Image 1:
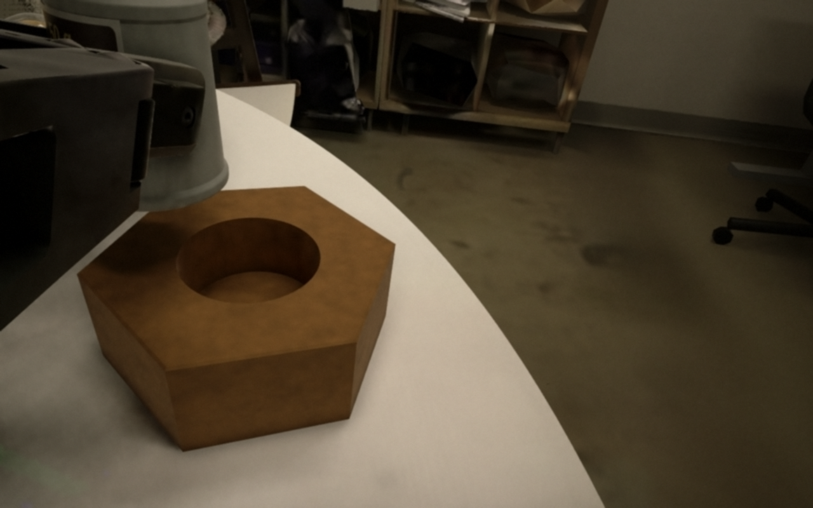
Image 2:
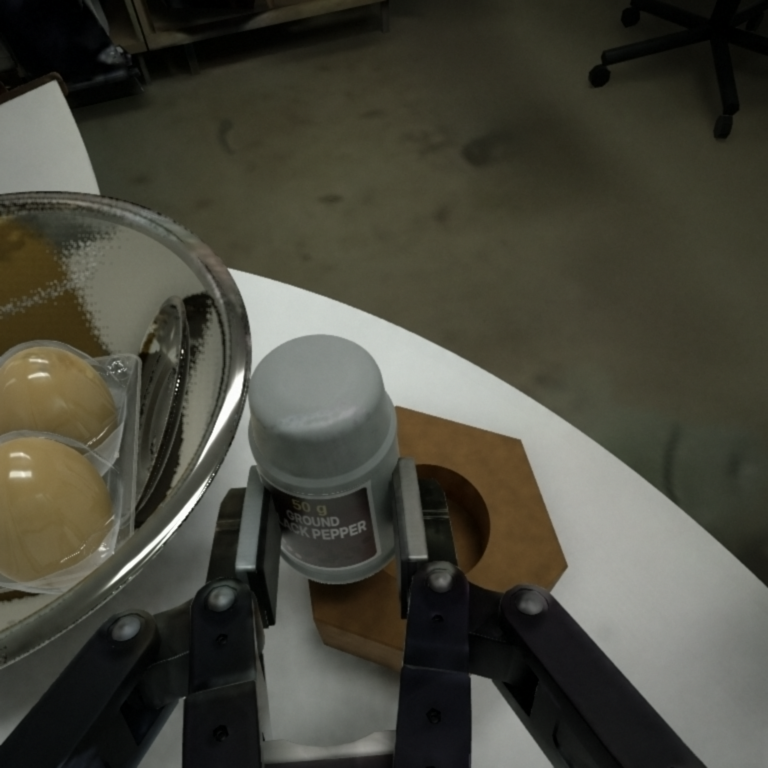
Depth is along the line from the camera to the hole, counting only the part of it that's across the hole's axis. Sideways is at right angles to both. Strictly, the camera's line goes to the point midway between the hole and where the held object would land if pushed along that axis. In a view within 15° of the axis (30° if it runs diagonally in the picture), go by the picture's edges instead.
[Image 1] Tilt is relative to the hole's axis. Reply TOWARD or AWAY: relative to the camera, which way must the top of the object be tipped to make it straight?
TOWARD
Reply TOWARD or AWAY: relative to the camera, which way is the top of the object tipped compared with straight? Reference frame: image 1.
AWAY
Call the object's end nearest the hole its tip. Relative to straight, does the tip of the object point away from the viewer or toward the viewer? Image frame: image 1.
toward
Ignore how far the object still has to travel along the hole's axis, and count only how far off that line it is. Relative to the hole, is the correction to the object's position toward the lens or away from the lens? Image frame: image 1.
Toward the lens
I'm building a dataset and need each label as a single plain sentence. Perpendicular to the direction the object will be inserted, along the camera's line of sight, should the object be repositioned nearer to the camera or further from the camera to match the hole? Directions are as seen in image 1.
It should be repositioned nearer to the camera.
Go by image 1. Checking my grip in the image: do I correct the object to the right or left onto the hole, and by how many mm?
Right, 25.9 mm
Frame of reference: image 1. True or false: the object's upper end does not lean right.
false
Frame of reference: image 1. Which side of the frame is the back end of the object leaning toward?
Right
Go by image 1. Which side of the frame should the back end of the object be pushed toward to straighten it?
Left
